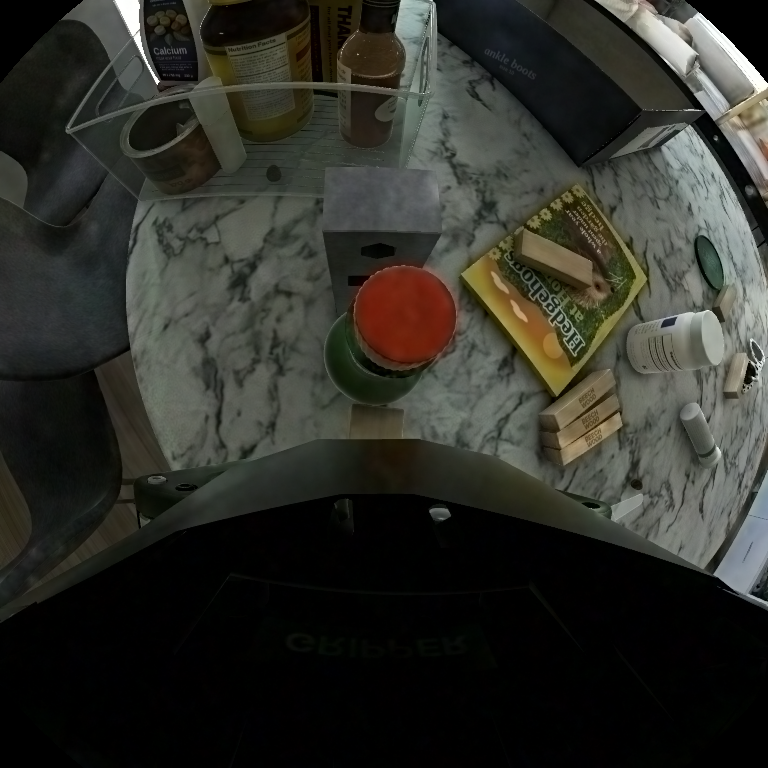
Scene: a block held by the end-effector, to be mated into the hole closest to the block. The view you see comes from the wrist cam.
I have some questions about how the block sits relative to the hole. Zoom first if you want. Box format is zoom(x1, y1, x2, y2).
zoom(260, 240, 500, 480)
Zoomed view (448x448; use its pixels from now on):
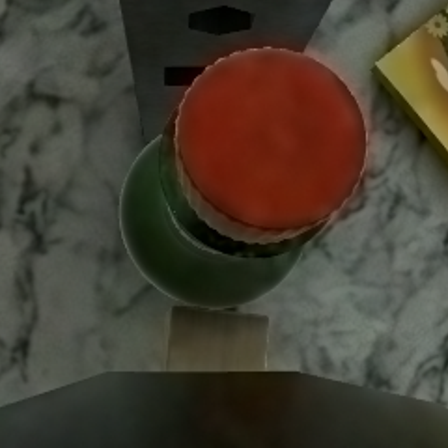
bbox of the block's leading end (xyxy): [164, 303, 271, 321]
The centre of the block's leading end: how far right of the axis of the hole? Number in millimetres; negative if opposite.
0
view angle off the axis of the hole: 71°
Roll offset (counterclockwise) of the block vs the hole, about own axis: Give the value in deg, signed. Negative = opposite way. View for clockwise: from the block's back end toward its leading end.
-7
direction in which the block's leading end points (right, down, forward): [0.08, -0.98, 0.21]
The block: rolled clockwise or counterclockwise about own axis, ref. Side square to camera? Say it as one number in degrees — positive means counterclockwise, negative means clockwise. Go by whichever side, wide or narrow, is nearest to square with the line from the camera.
-11
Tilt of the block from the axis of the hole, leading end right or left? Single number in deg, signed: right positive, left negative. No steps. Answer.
6
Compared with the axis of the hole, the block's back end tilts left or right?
left
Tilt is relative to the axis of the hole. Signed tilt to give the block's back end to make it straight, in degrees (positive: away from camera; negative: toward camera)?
+10°
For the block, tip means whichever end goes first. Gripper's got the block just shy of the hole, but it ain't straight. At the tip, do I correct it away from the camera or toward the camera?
Toward
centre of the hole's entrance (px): [210, 76]
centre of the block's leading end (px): [216, 313]
